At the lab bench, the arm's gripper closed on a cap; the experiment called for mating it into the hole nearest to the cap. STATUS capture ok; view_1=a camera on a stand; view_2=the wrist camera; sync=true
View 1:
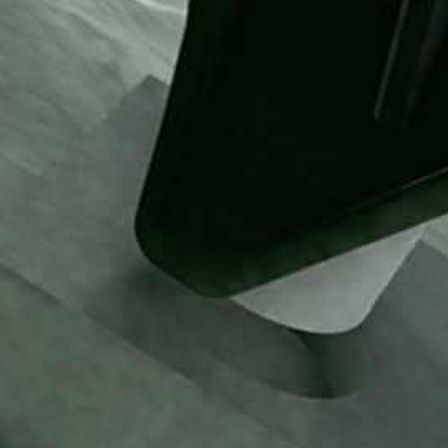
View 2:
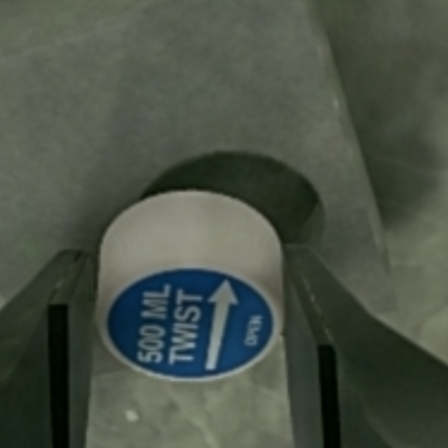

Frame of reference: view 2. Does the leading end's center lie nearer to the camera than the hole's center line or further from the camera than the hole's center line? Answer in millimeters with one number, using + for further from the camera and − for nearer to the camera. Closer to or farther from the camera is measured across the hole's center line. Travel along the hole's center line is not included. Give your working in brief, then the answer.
View 2: leading end at (191, 258), hole at (230, 225)
View 1: leading end at (264, 248), hole at (259, 303)
Let g be the gap along the axis, d the offset away from view 2's camera, and s the offset to the right in view 2
s ≈ -6.4 mm
In view 2 it looks 5.4 mm out along the axis: 0.69 g + 0.73 d + 0.02 s = 5.4
In view 1 it looks -3.2 mm across the axis (right is positive): -0.96 d - 0.27 s = -3.2
Solving: g = 2.6 mm, d = 5.1 mm
So: 5.1
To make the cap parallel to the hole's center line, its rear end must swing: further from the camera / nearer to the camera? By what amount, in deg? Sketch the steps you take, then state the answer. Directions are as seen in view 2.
Leading end at (191, 258)
10 mm back along its center line: (190, 303)
If it were straight, that would be at (190, 303)
The difference has a component of 0.3 px nearer to the camera
At about 4.24 px/mm, that's 0.3 / 4.24 = 0.1 mm
Its rear end leans asin(0.1 / 10) = 1° that way, so its leading end points further from the camera
So: Further, 1 degree
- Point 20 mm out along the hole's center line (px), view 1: (345, 172)
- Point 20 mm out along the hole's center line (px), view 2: (231, 318)
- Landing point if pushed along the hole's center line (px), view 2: (191, 247)
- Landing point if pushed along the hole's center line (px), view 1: (253, 264)
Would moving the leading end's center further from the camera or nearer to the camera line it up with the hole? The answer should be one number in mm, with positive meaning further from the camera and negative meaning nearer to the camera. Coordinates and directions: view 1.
-7.6
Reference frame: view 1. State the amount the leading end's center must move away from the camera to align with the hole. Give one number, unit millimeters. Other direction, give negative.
-7.6
